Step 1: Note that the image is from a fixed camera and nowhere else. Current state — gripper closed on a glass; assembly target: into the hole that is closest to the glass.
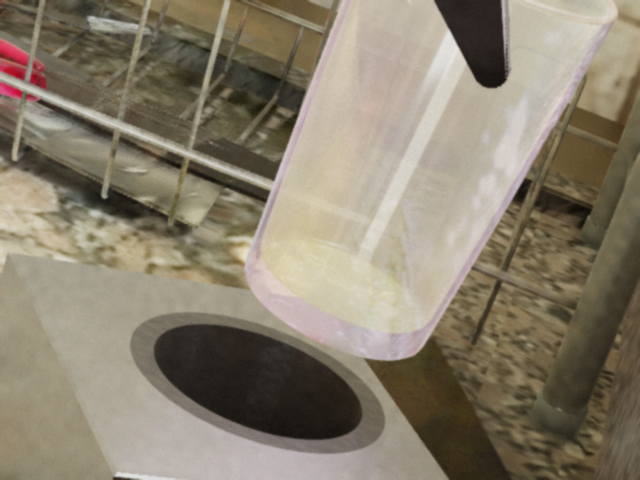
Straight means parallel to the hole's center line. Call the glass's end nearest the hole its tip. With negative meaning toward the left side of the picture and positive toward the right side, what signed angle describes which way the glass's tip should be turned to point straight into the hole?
+4°

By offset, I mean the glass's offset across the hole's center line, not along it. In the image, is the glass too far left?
No

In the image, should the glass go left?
Yes

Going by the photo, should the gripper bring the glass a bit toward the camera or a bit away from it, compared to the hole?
A bit toward the camera, 7.4 mm.

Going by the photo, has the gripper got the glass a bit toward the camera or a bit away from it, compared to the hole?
A bit away from the camera, 7.4 mm.
